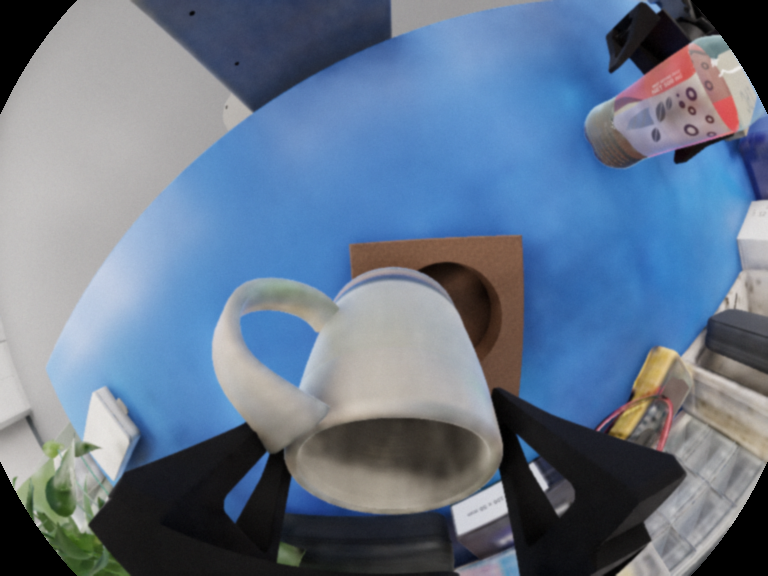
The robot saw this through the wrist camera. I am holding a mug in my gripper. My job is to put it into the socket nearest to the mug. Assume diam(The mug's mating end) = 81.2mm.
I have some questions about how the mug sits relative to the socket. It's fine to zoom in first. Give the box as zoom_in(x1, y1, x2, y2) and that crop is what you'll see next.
zoom_in(240, 206, 610, 576)
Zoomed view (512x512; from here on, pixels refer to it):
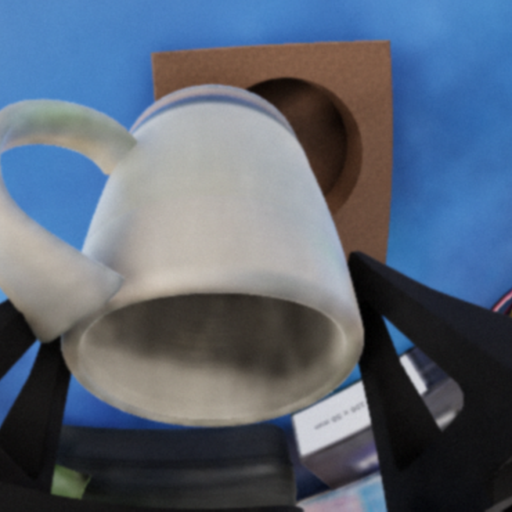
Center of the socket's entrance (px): (286, 159)
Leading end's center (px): (211, 171)
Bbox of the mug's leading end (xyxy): [121, 85, 300, 241]
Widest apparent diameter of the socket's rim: 160 px
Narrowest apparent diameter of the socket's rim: 153 px
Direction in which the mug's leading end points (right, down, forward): [0.01, -0.36, 0.93]
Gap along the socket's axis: 23.8 mm
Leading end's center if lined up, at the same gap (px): (295, 171)
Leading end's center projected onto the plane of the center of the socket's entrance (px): (211, 159)
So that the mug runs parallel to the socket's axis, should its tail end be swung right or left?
Left
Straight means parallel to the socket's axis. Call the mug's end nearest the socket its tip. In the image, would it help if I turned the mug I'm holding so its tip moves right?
Yes
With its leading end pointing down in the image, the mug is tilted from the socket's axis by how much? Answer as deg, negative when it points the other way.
-15
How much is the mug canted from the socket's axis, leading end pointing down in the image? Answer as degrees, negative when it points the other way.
-15
